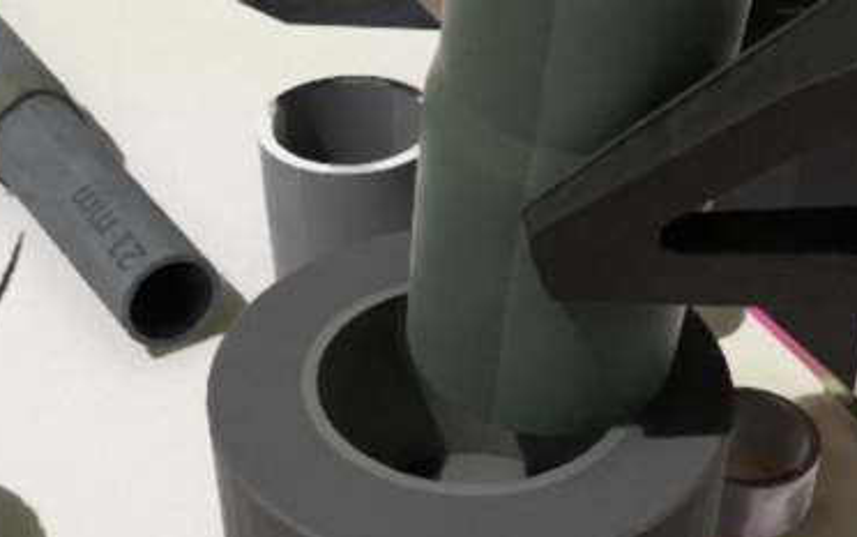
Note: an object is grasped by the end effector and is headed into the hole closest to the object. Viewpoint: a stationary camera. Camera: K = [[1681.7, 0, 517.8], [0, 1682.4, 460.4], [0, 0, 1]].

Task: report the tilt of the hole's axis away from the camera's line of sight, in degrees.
49
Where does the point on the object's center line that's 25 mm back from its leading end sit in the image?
(560, 207)
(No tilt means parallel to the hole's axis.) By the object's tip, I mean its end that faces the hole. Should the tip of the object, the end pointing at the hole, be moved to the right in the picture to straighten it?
Yes
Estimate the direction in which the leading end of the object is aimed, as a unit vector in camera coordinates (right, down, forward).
[-0.10, 0.63, 0.77]
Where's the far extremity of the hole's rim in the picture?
(476, 282)
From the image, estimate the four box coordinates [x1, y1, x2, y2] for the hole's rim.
[316, 284, 625, 483]
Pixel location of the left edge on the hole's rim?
(316, 373)
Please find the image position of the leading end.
(540, 335)
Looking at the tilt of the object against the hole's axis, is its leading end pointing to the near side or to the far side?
far side
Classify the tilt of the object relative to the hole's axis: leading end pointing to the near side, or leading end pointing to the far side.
far side
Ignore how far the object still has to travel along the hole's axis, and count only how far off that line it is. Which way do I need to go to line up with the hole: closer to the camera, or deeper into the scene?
Closer to the camera.
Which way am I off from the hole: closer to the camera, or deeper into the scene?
Deeper into the scene.
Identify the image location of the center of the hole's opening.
(471, 377)
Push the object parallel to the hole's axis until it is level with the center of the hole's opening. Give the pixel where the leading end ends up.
(539, 350)
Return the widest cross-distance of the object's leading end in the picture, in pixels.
267
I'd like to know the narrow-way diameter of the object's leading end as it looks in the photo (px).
189
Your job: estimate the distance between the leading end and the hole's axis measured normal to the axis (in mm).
11.8
